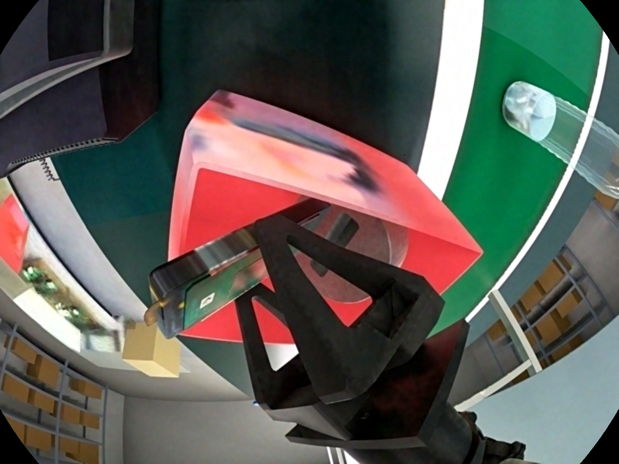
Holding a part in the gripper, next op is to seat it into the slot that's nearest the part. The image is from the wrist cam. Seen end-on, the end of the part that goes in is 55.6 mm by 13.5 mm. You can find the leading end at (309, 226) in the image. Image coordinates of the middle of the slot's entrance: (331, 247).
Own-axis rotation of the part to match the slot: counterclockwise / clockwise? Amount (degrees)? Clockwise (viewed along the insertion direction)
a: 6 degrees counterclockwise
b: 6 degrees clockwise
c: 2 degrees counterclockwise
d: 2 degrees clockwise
a
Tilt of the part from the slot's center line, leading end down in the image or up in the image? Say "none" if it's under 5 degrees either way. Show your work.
Leading end at (309, 226)
50 mm back along its center line: (256, 256)
If it were straight, that would be at (250, 246)
The difference has a component of 11.7 px down in the image
At about 1.84 px/mm, that's 11.7 / 1.84 = 6.4 mm
Its rear end leans asin(6.4 / 50) = 7° that way, so its leading end points up in the image
Answer: up
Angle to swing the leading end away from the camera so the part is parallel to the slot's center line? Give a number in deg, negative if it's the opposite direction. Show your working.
If it were straight, the part would be seen about 42° from end-on
It's seen about 41° from end-on
Its rear end leans 42 - 41 = 1° closer to the camera, so its leading end points farther from the camera
Answer: -1
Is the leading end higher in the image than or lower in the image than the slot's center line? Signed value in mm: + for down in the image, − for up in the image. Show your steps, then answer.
Leading end at (309, 226), slot at (331, 247)
Gap along the axis ≈ 18.9 mm
Pushed straight in, it lands at (325, 220)
Its miss has a component of 26.8 px up in the image
Scale that way ≈ 1.34 px/mm
Offset = 26.8 / 1.34 = 20.0 mm
Answer: -20.0
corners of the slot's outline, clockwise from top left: (342, 209), (360, 225), (322, 279), (308, 264)
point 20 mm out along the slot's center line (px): (315, 255)
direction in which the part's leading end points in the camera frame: [0.57, -0.34, 0.75]
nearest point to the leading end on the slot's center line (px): (316, 254)
